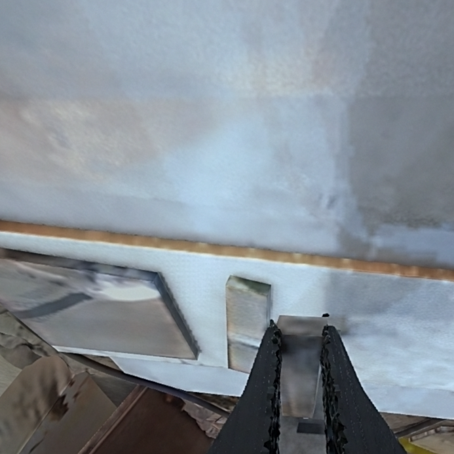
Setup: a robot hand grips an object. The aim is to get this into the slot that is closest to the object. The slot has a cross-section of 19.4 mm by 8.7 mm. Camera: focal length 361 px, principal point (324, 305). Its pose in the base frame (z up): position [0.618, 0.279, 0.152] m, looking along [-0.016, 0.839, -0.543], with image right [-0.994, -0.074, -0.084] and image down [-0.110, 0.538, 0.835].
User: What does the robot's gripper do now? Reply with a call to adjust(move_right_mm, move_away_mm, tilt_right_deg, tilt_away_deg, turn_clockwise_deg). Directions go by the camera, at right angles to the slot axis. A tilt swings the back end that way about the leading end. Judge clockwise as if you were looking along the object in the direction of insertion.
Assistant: adjust(9.1, -6.9, 1, 1, -3)
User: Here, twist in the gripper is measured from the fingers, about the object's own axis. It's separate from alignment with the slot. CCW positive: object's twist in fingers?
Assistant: -9°
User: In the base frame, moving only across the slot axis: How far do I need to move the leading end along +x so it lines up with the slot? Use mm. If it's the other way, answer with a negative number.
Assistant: -9.1
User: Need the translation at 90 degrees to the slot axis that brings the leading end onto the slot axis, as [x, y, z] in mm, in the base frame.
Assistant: [-9.1, 0.0, 6.9]
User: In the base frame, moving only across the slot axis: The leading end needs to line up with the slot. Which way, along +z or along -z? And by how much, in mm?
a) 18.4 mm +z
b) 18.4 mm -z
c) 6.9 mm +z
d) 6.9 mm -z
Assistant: c
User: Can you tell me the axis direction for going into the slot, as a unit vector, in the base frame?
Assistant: [0.00, 1.00, 0.00]
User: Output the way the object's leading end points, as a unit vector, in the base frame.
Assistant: [-0.01, 1.00, -0.01]
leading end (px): (298, 410)
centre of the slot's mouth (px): (312, 426)
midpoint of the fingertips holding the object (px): (300, 329)
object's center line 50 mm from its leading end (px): (299, 381)
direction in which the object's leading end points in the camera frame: [-0.06, 0.53, 0.85]
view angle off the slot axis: 14°
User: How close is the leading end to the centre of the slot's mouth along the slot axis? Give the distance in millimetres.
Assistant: Hard to tell when looking along the axis: probably 0 to 20 mm. A look from the side would help.
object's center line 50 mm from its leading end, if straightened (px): (300, 380)
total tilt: 1°
